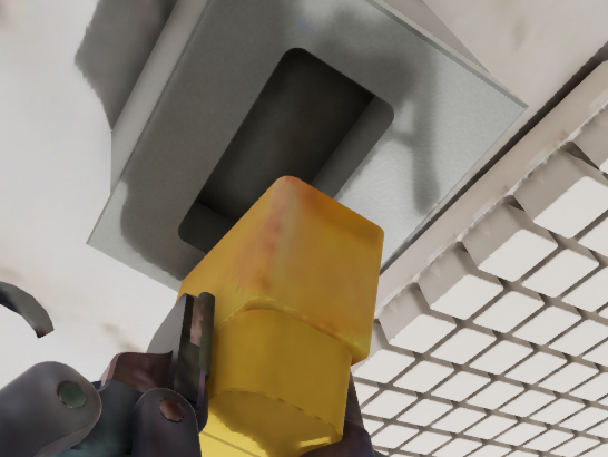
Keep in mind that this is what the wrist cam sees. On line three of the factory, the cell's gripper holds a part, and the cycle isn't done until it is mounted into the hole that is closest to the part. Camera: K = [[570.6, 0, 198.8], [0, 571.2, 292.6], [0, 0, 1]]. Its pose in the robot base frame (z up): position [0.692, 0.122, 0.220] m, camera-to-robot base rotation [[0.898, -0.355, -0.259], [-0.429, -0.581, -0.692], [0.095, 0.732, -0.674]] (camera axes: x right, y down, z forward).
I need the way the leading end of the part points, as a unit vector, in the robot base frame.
[0.36, -0.03, -0.93]
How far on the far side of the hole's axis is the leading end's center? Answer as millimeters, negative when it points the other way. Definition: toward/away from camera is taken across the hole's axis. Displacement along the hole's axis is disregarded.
21
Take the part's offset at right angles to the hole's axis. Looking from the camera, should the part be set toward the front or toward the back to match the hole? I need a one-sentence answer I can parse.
It should be set toward the front.
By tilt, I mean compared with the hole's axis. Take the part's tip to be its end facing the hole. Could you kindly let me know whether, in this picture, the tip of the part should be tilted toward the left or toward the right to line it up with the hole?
The tip should be tilted toward the left.
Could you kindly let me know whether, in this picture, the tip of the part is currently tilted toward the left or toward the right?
The tip is tilted toward the right.
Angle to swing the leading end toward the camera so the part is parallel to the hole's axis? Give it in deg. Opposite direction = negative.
-20
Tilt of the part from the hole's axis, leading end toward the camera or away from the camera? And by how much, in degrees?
Toward, 20°
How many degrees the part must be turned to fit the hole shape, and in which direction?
2° counterclockwise
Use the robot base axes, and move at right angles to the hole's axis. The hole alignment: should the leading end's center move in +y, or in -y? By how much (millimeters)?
+y, 18 mm
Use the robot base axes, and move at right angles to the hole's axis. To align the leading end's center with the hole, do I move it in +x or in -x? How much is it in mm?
+x, 9 mm
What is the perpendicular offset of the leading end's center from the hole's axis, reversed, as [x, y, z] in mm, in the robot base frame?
[9.1, 17.9, -4.6]
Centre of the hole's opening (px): (276, 179)
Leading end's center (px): (270, 262)
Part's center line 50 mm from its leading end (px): (233, 418)
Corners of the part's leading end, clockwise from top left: (285, 169), (391, 232), (260, 326), (178, 284)
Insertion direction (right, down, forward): [0.12, -0.56, 0.82]
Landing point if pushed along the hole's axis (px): (271, 241)
